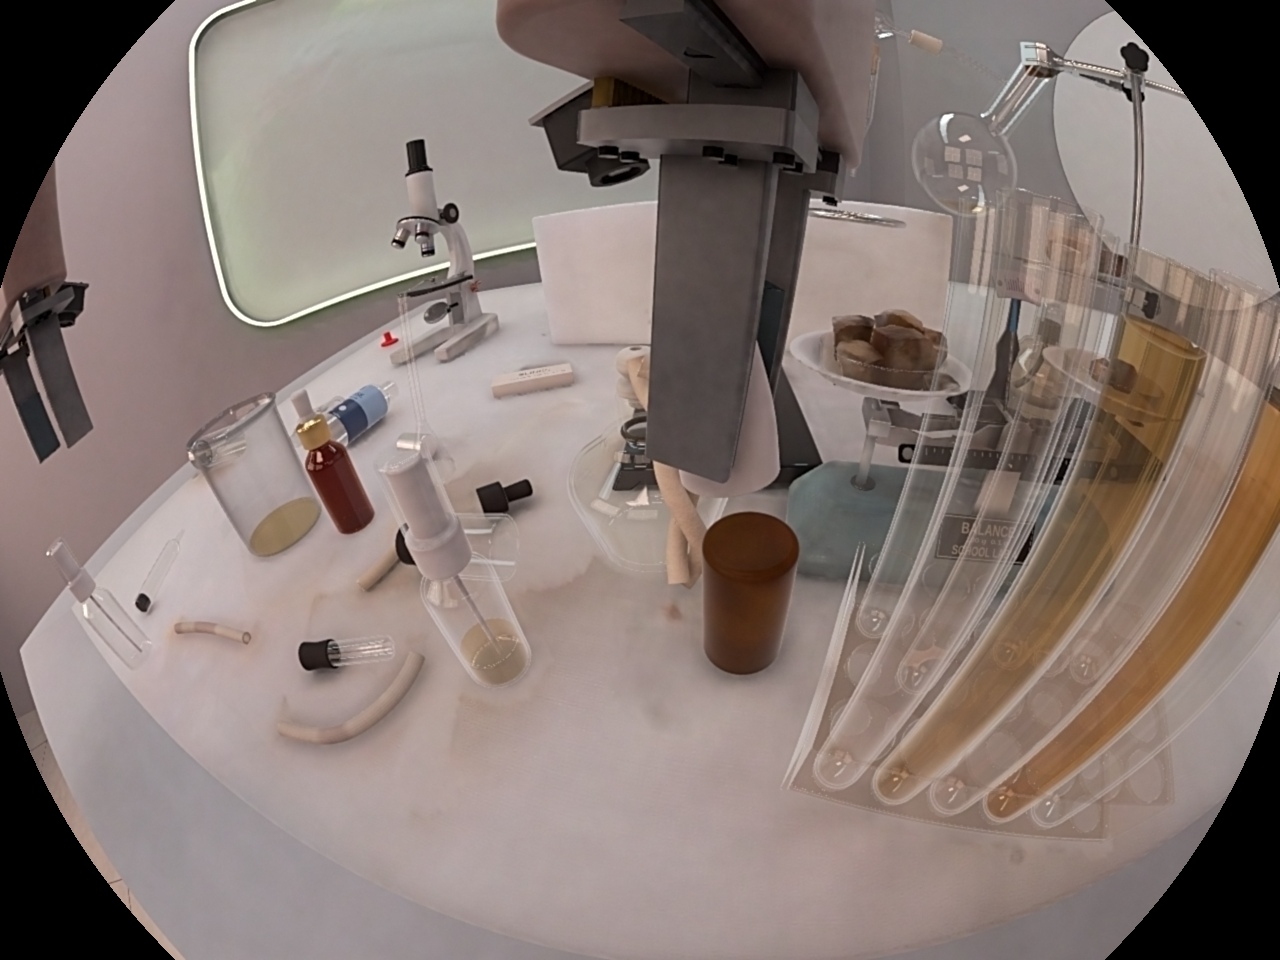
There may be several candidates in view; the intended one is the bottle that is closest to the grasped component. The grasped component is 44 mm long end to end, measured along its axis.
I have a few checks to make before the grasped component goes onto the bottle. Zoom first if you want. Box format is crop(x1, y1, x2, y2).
crop(570, 380, 830, 640)
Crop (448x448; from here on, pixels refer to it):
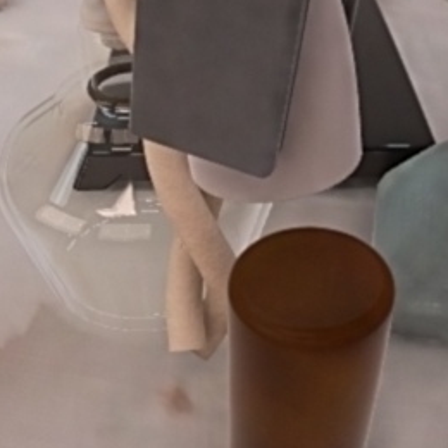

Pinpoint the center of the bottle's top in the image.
(312, 273)

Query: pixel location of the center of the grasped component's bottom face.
(276, 159)

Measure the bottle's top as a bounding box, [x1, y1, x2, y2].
[232, 222, 393, 332]

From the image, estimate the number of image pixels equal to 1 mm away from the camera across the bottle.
3.7

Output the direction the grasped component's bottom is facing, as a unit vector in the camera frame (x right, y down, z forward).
[0.21, 0.88, 0.44]

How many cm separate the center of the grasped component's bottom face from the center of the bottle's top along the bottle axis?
2.2 cm

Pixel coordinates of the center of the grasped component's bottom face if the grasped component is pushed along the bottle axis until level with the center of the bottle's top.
(273, 257)

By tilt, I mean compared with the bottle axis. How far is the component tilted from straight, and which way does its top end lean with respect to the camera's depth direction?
6.7 degrees, top end away from the camera

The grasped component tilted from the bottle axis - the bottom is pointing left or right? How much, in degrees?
right, 8.0 degrees

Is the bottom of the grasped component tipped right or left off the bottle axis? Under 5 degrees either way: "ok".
right

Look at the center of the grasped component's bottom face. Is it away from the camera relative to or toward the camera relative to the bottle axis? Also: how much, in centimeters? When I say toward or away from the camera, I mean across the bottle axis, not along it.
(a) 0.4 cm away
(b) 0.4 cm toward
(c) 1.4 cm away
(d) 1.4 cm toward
a

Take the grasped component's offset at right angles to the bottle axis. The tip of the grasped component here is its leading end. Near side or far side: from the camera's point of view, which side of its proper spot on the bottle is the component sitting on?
Far side

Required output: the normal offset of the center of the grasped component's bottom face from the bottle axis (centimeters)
0.8 cm
